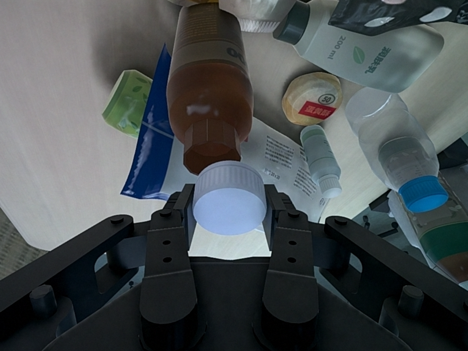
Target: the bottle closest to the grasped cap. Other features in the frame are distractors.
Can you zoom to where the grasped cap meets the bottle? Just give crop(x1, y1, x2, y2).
crop(170, 110, 320, 260)
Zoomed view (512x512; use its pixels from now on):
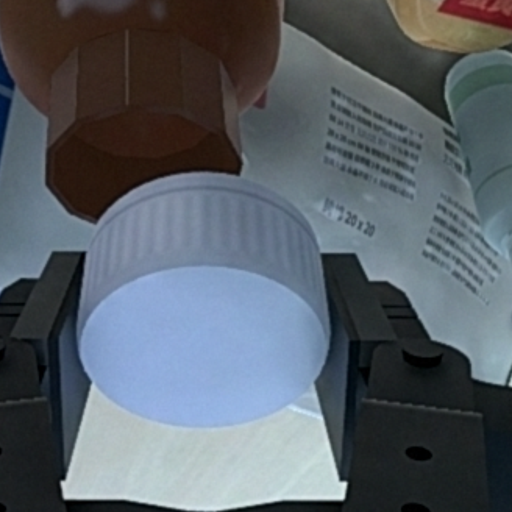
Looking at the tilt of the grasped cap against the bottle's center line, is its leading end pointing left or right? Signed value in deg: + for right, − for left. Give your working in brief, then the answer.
Leading end at [203, 258]
20 mm back along its center line: [203, 350]
If it were straight, that would be at [210, 364]
The difference has a component of 6.9 px left
At about 6.56 px/mm, that's 6.9 / 6.56 = 1.1 mm
Its rear end leans asin(1.1 / 20) = 3° that way, so its leading end points right
So: 3
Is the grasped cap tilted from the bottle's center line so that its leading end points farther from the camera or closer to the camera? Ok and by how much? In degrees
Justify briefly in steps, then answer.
If it were straight, the grasped cap would be seen about 55° from end-on
It's seen about 43° from end-on
Its rear end leans 55 - 43 = 12° closer to the camera, so its leading end points farther from the camera
So: 12 degrees farther
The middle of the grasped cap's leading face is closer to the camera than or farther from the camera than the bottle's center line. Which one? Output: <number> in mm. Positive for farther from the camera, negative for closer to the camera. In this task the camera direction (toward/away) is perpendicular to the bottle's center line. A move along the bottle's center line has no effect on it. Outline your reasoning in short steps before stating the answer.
Leading end at [203, 258], bottle at [143, 174]
Gap along the axis ≈ 11.3 mm
Pushed straight on, it lands at [200, 206]
Its miss has a component of 34.0 px farther from the camera
Scale that way ≈ 3.74 px/mm
Offset = 34.0 / 3.74 = 9.1 mm
So: 9.1
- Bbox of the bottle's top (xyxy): [44, 104, 241, 233]
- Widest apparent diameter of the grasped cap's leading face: 231 px
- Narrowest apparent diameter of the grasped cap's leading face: 167 px
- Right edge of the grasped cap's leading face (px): [318, 258]
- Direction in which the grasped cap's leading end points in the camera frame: [-0.01, -0.66, 0.75]
